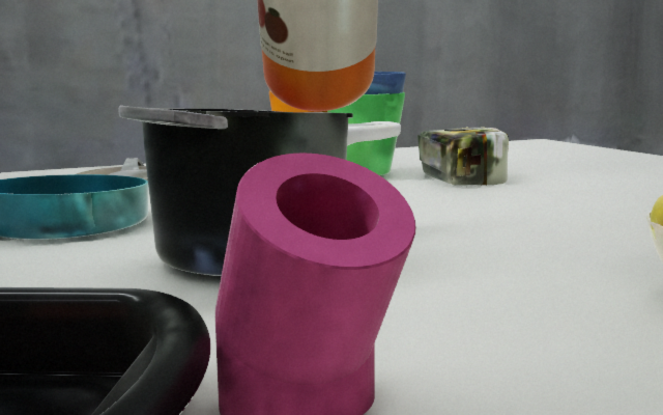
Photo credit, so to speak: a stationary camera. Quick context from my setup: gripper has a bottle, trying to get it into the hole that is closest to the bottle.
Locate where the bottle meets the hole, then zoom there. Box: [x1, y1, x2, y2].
[80, 0, 460, 380]
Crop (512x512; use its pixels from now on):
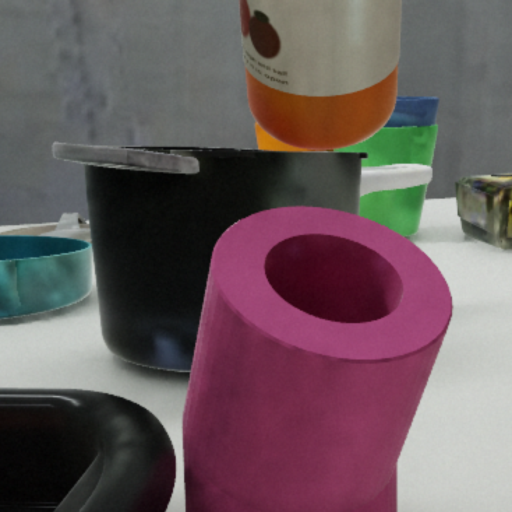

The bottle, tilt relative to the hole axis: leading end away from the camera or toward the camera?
Away

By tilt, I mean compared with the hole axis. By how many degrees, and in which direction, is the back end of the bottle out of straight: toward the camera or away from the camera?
8.1°, toward the camera

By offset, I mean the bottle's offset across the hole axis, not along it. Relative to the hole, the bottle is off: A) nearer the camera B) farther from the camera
B
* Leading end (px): [322, 118]
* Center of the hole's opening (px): [334, 276]
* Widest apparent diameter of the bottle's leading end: 125 px
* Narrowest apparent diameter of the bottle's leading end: 71 px
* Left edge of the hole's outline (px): [265, 258]
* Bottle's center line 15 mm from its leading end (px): [321, 52]
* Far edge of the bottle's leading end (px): [331, 84]
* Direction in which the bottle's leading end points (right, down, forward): [0.01, 0.73, 0.69]
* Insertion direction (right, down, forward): [-0.22, 0.78, 0.59]
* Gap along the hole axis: 34.3 mm
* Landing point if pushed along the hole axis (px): [289, 256]
